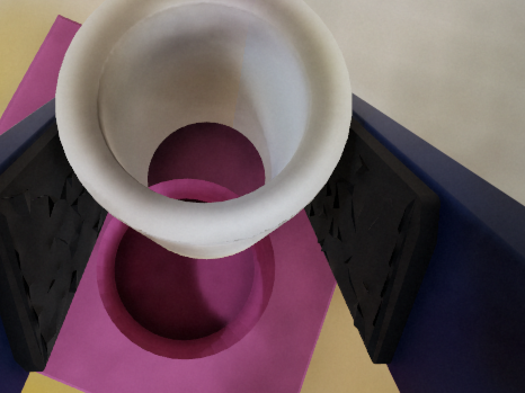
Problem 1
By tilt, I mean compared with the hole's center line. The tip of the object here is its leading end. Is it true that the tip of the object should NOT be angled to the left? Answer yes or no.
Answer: no
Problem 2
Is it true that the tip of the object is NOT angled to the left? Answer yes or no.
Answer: yes
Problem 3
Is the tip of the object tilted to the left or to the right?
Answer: The tip is tilted to the right.
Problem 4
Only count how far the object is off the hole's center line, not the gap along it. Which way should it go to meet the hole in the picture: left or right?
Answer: Left
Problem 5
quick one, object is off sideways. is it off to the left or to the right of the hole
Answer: to the right
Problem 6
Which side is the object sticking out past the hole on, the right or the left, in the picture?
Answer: right
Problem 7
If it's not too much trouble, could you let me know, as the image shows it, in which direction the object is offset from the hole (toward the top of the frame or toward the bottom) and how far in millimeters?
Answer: Toward the top of the frame, 23 mm
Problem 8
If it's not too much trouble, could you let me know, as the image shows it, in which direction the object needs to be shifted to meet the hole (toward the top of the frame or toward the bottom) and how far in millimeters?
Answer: Toward the bottom of the frame, 23 mm
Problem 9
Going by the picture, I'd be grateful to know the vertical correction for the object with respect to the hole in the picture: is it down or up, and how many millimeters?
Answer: Down, 23 mm
